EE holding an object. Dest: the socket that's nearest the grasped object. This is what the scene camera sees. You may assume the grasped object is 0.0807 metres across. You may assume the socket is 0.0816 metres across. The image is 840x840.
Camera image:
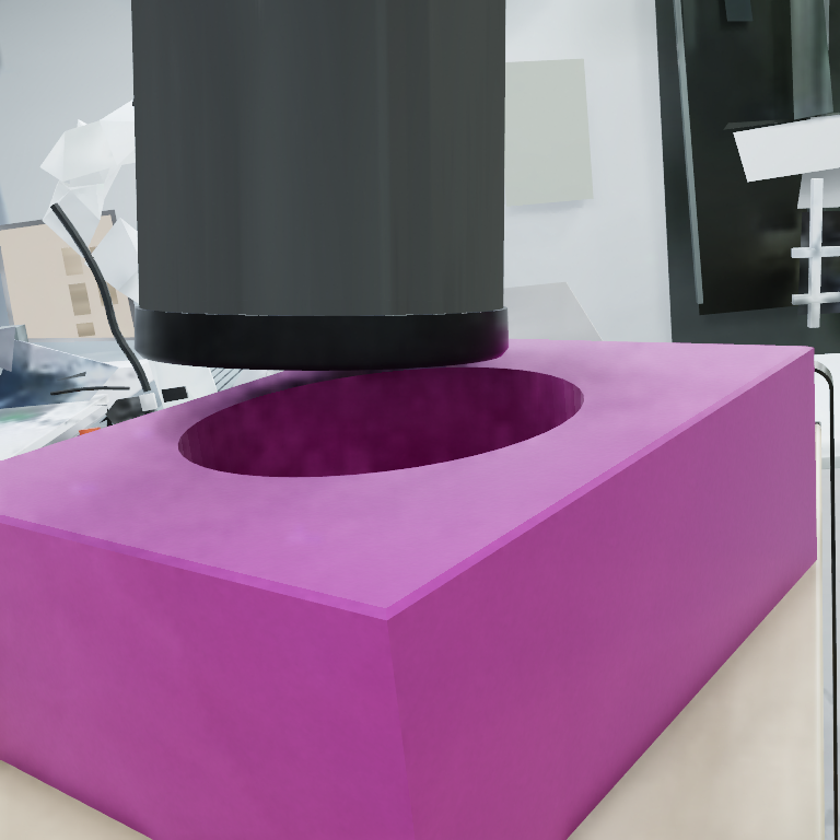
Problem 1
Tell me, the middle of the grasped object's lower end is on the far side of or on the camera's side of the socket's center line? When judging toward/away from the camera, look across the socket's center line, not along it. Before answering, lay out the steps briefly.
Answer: Leading end at (324, 351), socket at (381, 412)
Gap along the axis ≈ 10.2 mm
Pushed straight in, it lands at (330, 396)
Its miss has a component of 22.4 px away from the camera
Scale that way ≈ 1.06 px/mm
Offset = 22.4 / 1.06 = 21.1 mm
Final answer: Far side

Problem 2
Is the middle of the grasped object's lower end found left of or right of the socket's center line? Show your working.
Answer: Leading end at (324, 351), socket at (381, 412)
Gap along the axis ≈ 10.2 mm
Pushed straight in, it lands at (330, 396)
Its miss has a component of 48.1 px left
Scale that way ≈ 4.7 px/mm
Offset = 48.1 / 4.7 = 10.2 mm
Final answer: Left
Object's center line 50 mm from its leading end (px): (322, 117)
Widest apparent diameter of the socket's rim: 409 px
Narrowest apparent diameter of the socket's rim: 98 px
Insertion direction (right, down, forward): [0.11, 0.96, 0.25]
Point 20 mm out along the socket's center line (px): (369, 315)
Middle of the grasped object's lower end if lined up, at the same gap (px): (375, 363)
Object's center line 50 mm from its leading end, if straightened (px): (292, 116)
